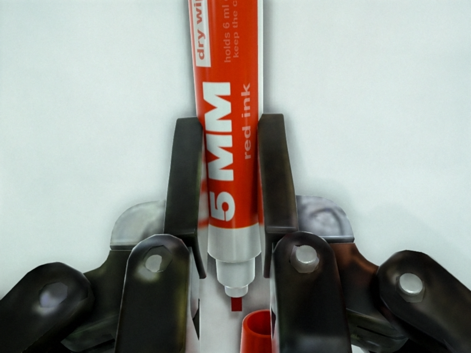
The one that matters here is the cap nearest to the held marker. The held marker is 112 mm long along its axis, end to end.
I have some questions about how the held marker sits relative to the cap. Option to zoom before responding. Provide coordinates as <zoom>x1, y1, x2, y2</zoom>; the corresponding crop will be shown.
<zoom>160, 183, 330, 353</zoom>
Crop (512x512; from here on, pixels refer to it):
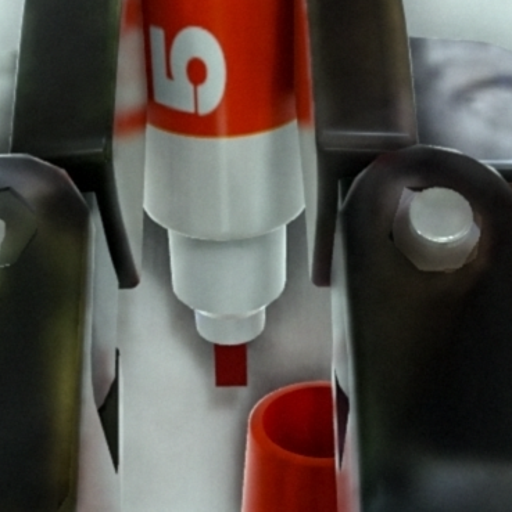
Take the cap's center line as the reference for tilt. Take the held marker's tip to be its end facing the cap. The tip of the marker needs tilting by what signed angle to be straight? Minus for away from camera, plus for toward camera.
+4°
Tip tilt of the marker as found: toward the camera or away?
As found, the tip is tilted 4° away from the camera.
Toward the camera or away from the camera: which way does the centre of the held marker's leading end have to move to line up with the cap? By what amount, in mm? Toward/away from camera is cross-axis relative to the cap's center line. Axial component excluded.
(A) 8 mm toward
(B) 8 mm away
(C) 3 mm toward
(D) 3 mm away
C
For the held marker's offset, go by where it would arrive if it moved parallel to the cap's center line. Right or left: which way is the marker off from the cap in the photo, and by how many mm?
Left, 9 mm
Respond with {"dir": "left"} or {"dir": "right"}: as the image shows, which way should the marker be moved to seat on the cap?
{"dir": "right"}
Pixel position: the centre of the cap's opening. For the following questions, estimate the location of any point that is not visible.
x=322, y=420
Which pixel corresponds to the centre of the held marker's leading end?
x=231, y=377
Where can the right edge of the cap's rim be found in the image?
x=383, y=420
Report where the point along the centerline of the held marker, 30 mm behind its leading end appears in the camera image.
x=221, y=110
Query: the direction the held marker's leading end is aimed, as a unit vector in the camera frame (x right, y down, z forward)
[0.03, 0.94, 0.34]
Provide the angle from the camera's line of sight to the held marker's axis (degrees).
53°
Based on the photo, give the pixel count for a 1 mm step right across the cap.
10.0
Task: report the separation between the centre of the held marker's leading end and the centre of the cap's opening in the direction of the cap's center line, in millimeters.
3 mm
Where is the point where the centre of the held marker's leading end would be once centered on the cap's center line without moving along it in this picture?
x=322, y=392
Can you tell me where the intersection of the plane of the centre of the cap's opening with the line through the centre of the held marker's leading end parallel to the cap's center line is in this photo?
x=232, y=405
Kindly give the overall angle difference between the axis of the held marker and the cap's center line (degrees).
4°
